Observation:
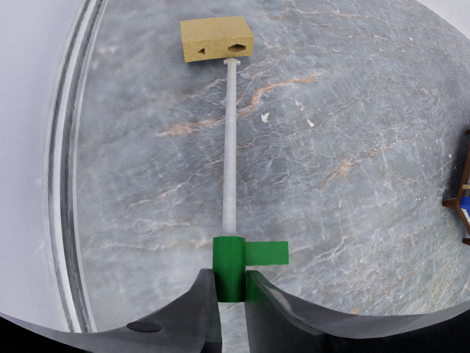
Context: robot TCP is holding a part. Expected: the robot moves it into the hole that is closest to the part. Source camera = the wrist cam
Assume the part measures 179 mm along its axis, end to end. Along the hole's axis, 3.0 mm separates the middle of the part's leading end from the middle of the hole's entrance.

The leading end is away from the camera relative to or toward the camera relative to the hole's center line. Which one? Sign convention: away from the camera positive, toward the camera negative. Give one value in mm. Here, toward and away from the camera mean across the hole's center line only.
7.2

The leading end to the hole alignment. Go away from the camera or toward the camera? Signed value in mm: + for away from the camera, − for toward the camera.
-7.2

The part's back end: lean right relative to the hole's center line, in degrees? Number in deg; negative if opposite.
-12

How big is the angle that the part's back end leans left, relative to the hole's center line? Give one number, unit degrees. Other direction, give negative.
12

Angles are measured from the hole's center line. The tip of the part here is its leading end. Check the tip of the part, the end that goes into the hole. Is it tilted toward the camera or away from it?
Away from it

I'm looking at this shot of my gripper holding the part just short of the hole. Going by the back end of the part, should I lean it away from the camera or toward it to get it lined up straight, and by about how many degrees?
Away from the camera, 5°
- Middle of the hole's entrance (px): (236, 48)
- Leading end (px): (232, 59)
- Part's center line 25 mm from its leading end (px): (231, 76)
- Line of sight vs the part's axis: 35°
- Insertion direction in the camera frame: [-0.21, -0.88, 0.41]
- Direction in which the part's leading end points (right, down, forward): [0.00, -0.90, 0.44]
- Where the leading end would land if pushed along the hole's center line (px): (231, 57)
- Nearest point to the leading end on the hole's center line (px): (237, 50)
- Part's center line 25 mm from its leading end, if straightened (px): (238, 76)
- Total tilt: 12°
